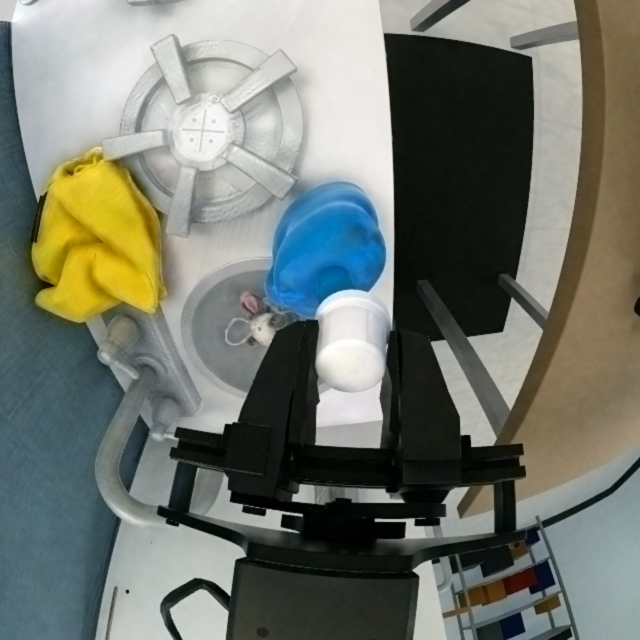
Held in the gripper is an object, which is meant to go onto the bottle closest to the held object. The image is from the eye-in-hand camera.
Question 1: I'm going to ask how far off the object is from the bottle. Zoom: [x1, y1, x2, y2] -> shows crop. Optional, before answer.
[280, 250, 420, 390]
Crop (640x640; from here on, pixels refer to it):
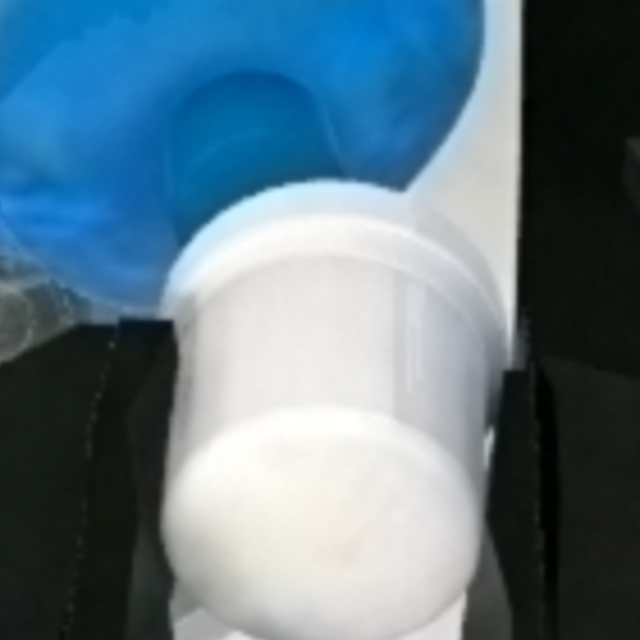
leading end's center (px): (332, 330)
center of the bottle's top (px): (261, 212)
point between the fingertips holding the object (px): (330, 385)
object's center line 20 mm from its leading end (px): (324, 509)
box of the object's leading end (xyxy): [160, 177, 505, 464]
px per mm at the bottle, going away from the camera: 10.2
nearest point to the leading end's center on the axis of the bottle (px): (284, 340)
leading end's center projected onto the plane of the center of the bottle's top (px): (303, 203)

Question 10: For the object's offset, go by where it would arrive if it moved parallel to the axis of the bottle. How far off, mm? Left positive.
-3.6 mm

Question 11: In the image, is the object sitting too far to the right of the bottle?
Yes

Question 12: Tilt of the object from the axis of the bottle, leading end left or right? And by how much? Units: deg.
right, 8 degrees

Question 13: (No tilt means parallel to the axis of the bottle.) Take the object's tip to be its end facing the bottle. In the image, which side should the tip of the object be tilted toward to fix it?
Left
